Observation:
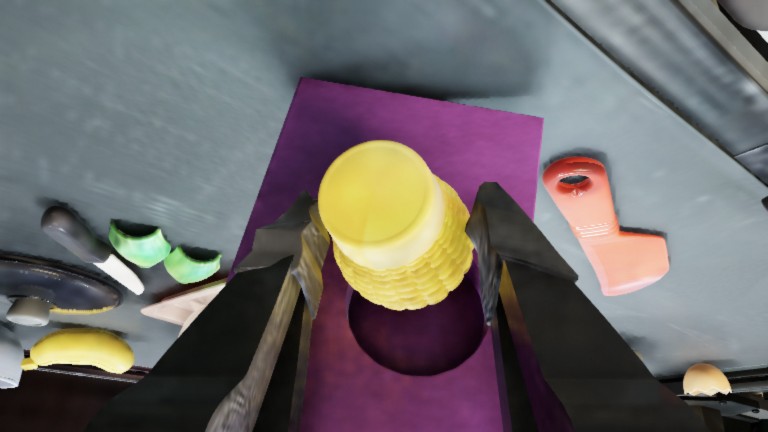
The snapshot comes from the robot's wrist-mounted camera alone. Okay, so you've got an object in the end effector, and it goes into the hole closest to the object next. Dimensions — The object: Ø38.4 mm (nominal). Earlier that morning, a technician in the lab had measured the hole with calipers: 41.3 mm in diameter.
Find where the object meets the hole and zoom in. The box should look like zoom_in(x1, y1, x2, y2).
zoom_in(250, 82, 600, 432)
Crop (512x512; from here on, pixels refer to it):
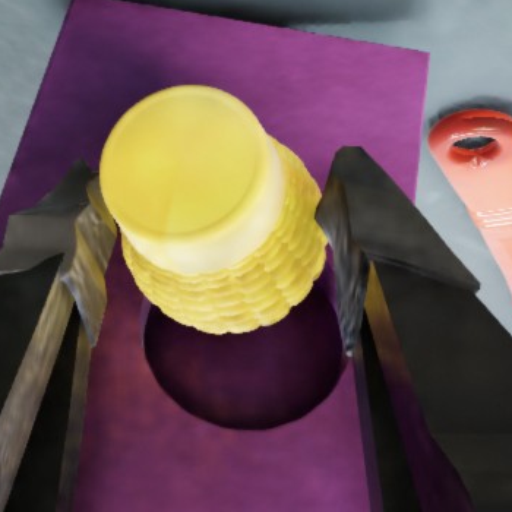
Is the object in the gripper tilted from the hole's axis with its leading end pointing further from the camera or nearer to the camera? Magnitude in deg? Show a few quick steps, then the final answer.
Leading end at (230, 237)
30 mm back along its center line: (195, 182)
If it were straight, that would be at (237, 164)
The difference has a component of 21.3 px nearer to the camera
At about 5.51 px/mm, that's 21.3 / 5.51 = 3.9 mm
Its rear end leans asin(3.9 / 30) = 7° that way, so its leading end points further from the camera
Answer: 7 deg further
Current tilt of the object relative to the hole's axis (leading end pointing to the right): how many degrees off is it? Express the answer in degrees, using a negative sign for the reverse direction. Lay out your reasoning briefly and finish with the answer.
Leading end at (230, 237)
30 mm back along its center line: (195, 182)
If it were straight, that would be at (237, 164)
The difference has a component of 39.3 px to the left
At about 6.22 px/mm, that's 39.3 / 6.22 = 6.3 mm
Its rear end leans asin(6.3 / 30) = 12° that way, so its leading end points to the right
Answer: 12
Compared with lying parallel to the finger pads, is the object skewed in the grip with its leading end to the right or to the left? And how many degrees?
9 deg right
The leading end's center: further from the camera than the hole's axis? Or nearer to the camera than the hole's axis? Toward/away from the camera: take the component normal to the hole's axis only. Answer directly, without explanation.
further
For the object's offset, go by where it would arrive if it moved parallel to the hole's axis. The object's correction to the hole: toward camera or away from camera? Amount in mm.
Toward camera, 14.2 mm.
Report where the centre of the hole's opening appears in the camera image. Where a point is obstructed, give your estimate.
(246, 320)
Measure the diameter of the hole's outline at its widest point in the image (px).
215
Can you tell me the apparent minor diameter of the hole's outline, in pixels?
205
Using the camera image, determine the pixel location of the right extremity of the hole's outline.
(353, 336)
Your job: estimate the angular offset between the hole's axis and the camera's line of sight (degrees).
18
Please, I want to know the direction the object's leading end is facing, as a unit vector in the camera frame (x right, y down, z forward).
[0.23, 0.34, 0.91]
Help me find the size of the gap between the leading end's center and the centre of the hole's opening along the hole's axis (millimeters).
6.1
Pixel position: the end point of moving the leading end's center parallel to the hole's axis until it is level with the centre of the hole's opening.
(229, 249)
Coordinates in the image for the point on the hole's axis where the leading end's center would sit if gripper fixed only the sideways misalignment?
(248, 310)
